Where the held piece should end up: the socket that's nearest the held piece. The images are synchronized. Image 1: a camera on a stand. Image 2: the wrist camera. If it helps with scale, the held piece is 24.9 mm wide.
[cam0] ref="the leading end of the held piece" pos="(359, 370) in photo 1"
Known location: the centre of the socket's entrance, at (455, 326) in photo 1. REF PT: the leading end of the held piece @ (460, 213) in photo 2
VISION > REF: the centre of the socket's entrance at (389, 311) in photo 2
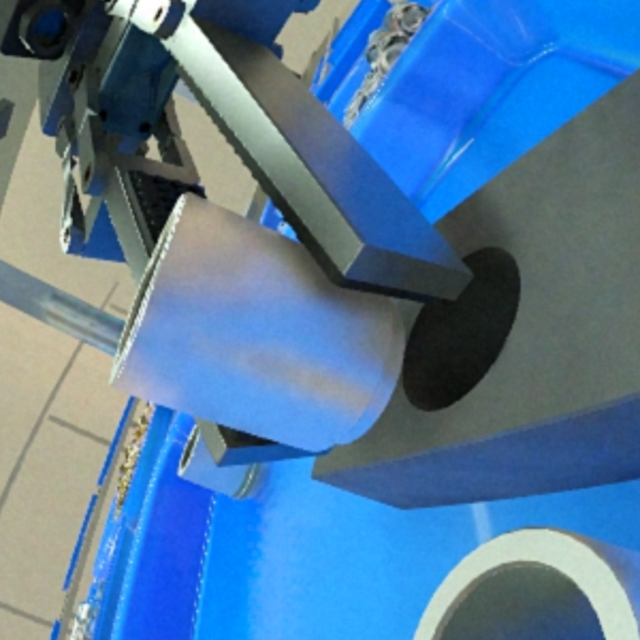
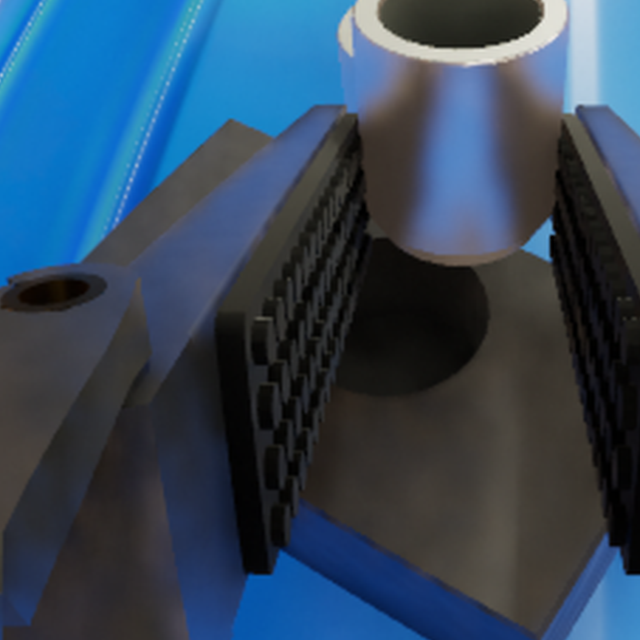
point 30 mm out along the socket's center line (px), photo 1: (279, 230)
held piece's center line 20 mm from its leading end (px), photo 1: (225, 319)
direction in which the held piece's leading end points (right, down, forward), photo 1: [0.82, 0.34, 0.46]
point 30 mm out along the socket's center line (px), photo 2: (373, 152)
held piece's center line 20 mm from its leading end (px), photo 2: (460, 86)
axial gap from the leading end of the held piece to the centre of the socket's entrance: 12 mm
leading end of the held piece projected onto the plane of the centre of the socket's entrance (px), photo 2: (461, 269)
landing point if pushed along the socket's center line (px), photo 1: (425, 401)

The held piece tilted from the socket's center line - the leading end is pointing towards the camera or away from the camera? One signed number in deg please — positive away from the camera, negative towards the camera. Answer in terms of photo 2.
-7

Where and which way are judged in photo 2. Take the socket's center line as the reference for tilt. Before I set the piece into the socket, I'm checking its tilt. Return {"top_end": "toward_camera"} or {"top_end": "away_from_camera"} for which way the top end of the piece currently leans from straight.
{"top_end": "away_from_camera"}

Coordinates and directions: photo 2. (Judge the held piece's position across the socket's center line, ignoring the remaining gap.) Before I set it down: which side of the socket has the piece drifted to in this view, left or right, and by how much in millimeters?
Right, 10 millimeters

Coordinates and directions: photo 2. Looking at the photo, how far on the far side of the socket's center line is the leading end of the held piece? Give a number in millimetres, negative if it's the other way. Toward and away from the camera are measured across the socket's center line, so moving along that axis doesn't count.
+7
